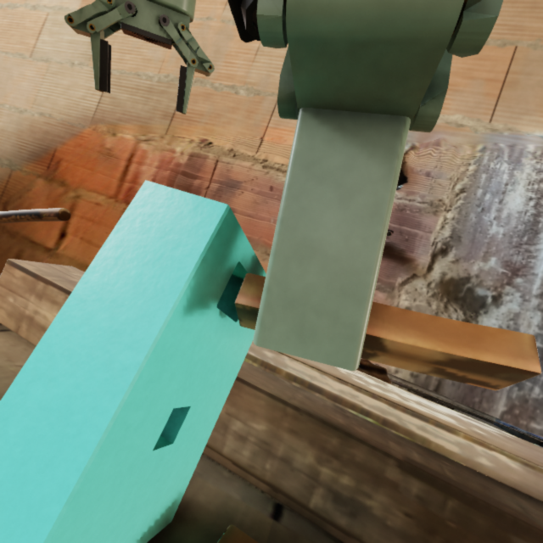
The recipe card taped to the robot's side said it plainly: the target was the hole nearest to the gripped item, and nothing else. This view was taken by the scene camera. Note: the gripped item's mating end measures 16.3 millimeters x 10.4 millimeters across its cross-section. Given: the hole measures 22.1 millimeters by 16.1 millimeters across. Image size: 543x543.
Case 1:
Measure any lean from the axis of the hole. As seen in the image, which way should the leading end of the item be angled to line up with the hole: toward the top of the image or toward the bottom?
top
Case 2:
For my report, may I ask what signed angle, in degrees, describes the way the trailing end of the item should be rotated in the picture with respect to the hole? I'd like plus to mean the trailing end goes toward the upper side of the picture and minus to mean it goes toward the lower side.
-8°
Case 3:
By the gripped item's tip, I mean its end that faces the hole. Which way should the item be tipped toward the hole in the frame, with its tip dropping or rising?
rising
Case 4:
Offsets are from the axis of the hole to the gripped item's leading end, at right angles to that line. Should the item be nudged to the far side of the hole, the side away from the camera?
Yes
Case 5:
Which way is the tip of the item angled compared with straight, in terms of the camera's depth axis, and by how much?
Toward the camera, 5°
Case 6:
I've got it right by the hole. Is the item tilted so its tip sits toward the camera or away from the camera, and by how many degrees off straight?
Tip toward the camera, 5°
